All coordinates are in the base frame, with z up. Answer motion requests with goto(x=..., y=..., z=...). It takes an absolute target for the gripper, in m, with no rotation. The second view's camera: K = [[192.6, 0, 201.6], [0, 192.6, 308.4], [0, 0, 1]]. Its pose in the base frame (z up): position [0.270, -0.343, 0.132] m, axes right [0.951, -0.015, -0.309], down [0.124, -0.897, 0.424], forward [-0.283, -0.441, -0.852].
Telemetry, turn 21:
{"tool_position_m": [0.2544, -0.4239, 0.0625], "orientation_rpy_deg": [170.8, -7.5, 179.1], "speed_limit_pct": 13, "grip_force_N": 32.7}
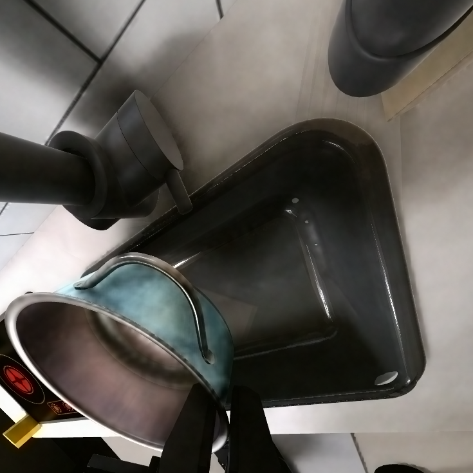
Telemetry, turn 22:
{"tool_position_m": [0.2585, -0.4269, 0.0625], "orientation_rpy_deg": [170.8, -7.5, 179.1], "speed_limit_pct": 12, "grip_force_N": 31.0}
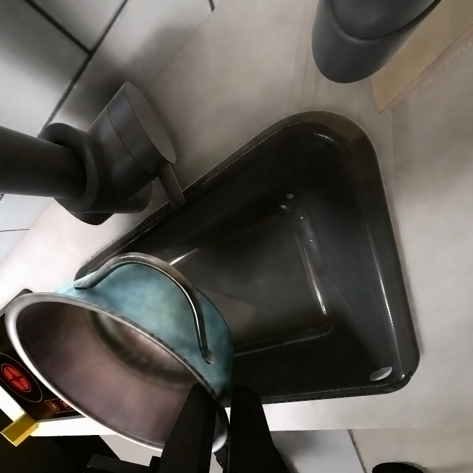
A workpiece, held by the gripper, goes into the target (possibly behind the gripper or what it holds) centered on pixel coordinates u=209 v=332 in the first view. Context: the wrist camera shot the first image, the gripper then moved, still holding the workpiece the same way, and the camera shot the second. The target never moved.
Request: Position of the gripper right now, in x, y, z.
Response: [0.2585, -0.4269, 0.0625]
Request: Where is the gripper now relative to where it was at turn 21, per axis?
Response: [0.0041, -0.0030, 0.0000]
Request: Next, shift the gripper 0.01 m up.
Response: goto(x=0.2585, y=-0.4269, z=0.0725)
